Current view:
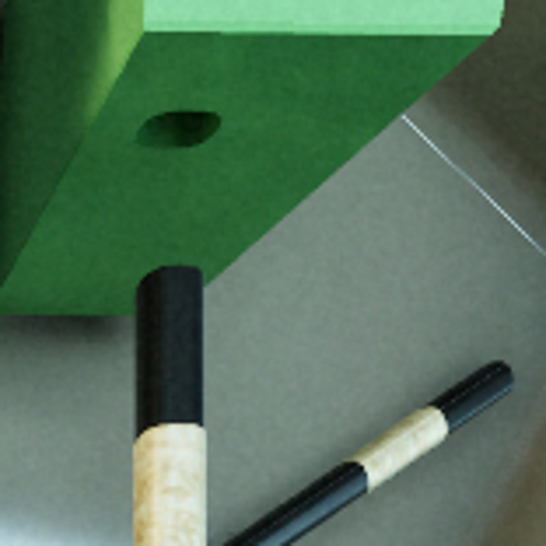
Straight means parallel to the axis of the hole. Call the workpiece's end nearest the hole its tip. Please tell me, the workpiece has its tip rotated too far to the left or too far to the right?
Too far to the left.
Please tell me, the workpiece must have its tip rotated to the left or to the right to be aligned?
To the right.
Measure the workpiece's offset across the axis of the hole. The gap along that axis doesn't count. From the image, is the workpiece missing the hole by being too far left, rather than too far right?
No
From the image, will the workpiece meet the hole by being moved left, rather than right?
Yes
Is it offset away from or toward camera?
Away
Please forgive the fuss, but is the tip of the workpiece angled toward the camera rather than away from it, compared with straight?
No
